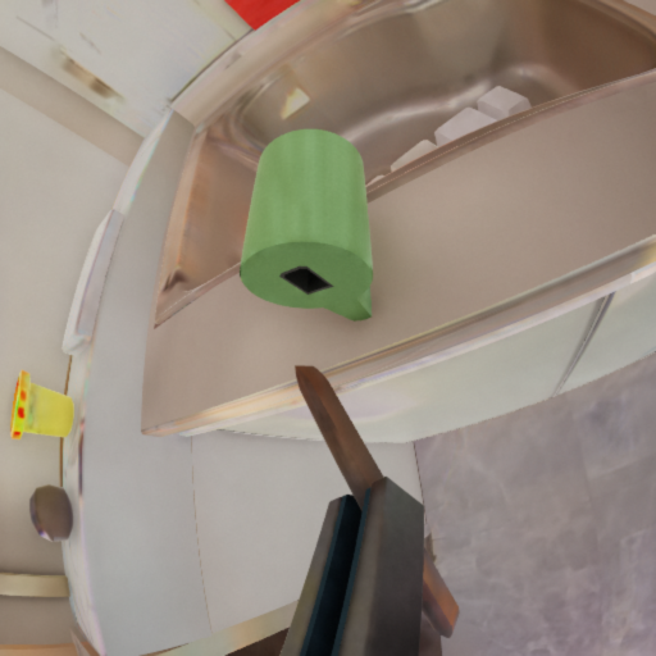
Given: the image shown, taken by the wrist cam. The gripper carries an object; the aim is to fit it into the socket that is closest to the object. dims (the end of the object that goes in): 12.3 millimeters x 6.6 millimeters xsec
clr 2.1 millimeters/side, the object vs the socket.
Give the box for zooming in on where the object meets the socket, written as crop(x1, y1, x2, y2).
crop(210, 180, 460, 430)
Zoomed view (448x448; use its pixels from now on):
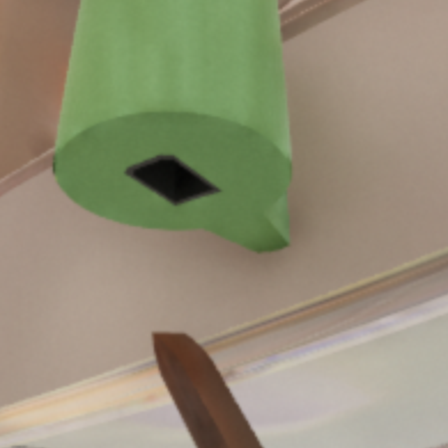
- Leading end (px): (167, 332)
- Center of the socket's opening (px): (172, 180)
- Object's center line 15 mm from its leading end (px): (202, 399)
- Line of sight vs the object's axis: 72°
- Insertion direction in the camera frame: [0.00, -0.93, 0.37]
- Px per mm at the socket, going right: 4.6
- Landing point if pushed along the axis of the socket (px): (172, 181)
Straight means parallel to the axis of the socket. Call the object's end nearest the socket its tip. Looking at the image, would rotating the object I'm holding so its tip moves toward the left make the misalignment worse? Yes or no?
Yes
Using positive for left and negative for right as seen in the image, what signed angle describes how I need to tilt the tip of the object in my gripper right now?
-27°
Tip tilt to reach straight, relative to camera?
5° toward the camera.
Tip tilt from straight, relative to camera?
5° away from the camera.
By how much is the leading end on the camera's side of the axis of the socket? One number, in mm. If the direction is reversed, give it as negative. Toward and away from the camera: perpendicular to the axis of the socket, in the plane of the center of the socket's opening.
0
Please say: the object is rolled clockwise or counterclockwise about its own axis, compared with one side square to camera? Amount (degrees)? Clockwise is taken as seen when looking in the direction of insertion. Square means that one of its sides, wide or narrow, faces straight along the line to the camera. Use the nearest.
30° counterclockwise
